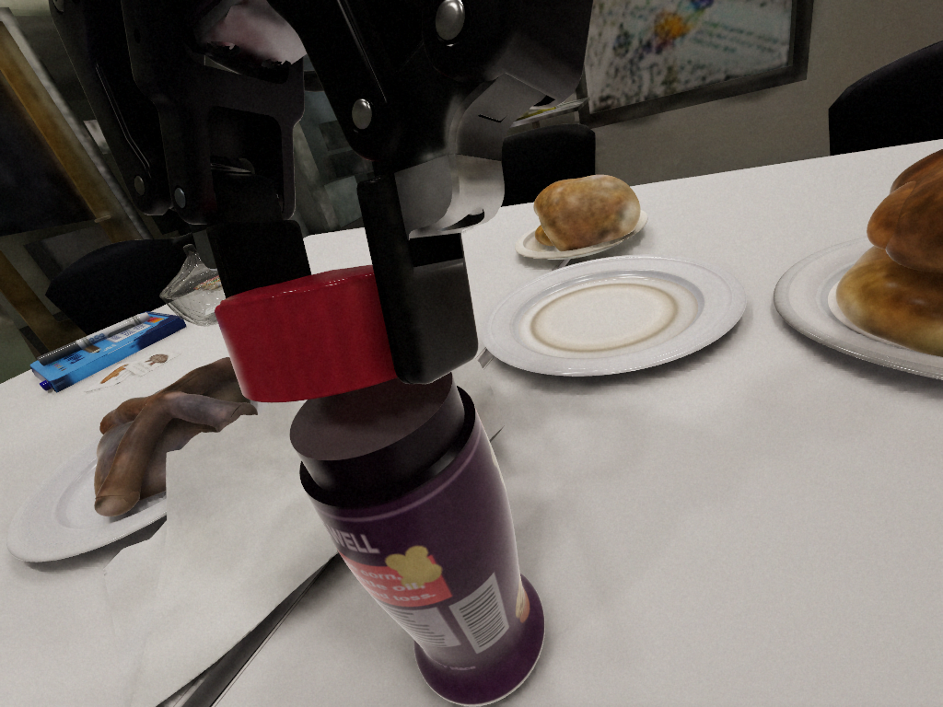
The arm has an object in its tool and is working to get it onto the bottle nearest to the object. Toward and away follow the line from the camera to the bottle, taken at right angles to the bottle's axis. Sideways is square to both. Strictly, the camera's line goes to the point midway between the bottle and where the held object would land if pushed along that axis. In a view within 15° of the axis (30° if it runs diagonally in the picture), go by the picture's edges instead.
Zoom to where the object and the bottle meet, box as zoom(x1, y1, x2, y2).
zoom(180, 180, 540, 540)
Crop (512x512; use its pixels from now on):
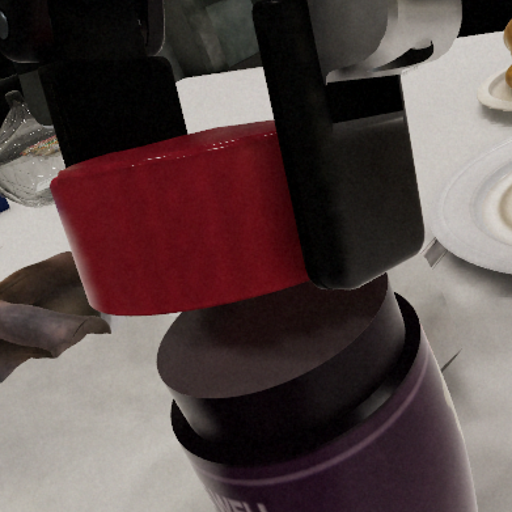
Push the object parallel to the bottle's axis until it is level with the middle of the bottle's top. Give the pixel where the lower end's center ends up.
(274, 309)
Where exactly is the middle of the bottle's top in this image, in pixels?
(273, 310)
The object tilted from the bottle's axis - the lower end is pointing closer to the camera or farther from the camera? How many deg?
12.0 deg closer
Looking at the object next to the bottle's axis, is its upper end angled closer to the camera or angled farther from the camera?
Farther
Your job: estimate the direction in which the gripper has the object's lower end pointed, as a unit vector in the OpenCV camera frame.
[0.18, 0.95, 0.25]
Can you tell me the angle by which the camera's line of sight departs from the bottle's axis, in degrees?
60.6
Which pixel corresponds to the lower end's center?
(250, 257)
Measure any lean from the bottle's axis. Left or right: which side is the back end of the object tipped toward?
Right
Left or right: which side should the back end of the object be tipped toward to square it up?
Left
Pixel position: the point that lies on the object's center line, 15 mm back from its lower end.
(226, 170)
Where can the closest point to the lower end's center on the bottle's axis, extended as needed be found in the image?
(249, 258)
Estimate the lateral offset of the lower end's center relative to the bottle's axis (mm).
0.3
